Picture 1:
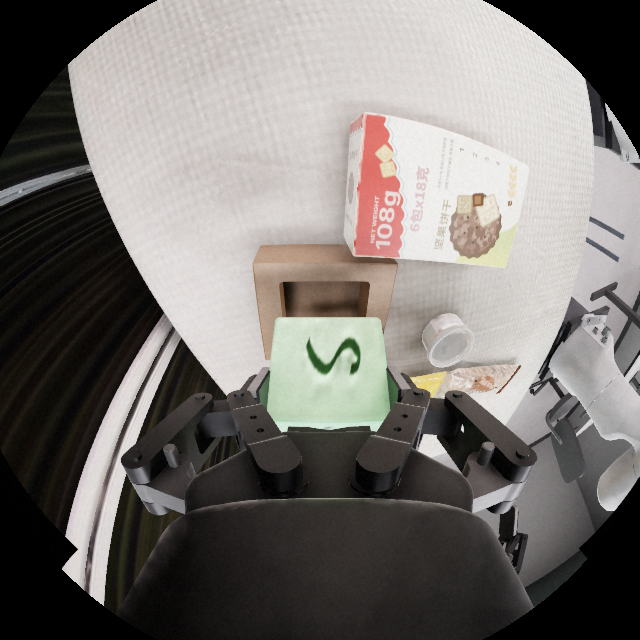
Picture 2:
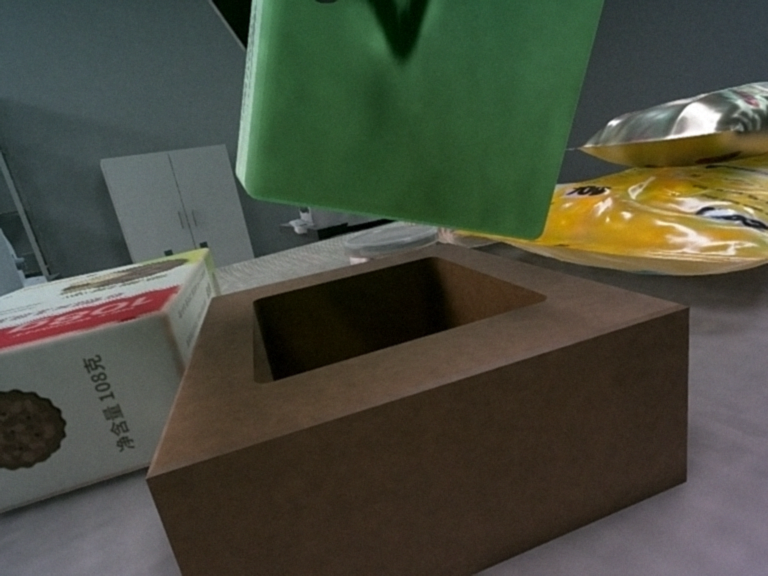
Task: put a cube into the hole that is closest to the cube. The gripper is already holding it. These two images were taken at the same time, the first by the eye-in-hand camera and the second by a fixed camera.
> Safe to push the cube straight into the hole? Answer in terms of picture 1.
Not yet. Tilt the cube's tail end 6° right and 19° towards the camera, pivoting on its leading end. Roll it 3° clockwise, as seen from its tail end. Shift the cube 3.2 mm towards the camera. Then slide it straight in.
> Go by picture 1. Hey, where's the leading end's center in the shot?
(328, 341)
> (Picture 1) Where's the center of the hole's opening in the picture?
(324, 317)
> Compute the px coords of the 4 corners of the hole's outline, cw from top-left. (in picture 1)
(279, 281), (372, 281), (361, 347), (284, 348)
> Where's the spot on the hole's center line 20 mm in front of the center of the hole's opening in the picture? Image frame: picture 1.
(326, 332)
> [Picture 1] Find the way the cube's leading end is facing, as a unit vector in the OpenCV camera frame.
[0.01, -0.83, 0.56]
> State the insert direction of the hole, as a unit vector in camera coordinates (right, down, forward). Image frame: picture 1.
[-0.07, -0.59, 0.80]
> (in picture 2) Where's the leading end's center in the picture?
(367, 206)
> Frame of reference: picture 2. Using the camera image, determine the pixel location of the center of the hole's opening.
(374, 299)
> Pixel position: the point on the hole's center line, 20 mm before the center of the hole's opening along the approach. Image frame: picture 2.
(361, 232)
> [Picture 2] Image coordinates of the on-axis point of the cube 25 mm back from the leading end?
(382, 113)
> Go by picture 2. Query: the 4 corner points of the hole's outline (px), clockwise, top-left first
(252, 299), (434, 255), (558, 299), (253, 386)
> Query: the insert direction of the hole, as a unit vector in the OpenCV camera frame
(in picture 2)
[0.17, 0.95, 0.26]
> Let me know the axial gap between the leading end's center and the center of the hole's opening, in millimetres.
26.7
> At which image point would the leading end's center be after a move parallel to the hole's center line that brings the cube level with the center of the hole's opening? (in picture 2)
(383, 296)
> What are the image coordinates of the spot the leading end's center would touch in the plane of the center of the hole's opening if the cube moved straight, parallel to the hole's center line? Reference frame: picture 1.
(325, 320)
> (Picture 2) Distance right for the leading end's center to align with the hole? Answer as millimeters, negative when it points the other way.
-2.8
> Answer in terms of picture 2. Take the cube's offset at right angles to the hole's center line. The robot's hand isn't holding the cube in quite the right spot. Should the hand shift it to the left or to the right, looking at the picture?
It should shift it to the left.
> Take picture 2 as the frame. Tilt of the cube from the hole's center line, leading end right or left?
Left
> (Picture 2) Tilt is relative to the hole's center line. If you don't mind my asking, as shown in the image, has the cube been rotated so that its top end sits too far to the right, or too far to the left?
Its top end sits 20° too far to the right.
